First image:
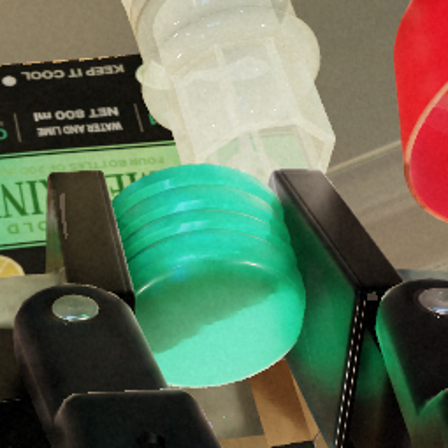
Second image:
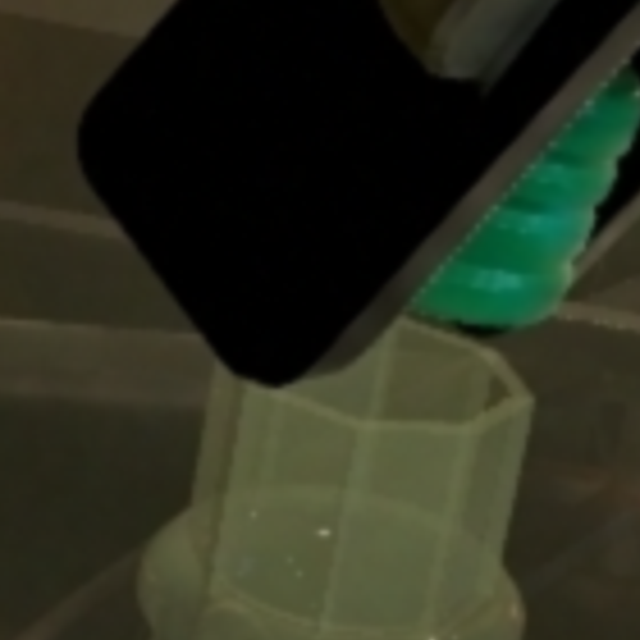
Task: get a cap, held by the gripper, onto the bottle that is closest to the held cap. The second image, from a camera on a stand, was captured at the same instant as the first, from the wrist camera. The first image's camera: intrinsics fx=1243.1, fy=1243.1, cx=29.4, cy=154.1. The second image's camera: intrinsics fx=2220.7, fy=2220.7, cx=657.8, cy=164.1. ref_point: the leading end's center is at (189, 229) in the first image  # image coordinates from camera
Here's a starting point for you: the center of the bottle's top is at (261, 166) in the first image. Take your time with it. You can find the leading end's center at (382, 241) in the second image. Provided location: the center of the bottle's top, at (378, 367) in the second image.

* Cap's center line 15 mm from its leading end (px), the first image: (205, 314)
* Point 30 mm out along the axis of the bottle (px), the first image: (328, 364)
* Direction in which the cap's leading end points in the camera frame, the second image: [-0.41, 0.89, 0.21]
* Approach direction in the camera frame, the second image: [-0.21, 0.94, 0.26]
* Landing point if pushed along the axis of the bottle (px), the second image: (370, 300)
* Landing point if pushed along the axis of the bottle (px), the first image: (181, 204)
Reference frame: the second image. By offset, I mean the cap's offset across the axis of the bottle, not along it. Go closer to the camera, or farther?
Closer.
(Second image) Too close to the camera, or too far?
Too far.
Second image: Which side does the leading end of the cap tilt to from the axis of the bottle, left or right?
Left
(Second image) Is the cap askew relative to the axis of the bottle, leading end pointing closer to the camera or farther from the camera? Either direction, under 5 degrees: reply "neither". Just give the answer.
neither
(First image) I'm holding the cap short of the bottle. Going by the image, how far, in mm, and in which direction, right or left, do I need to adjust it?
11.7 mm, right
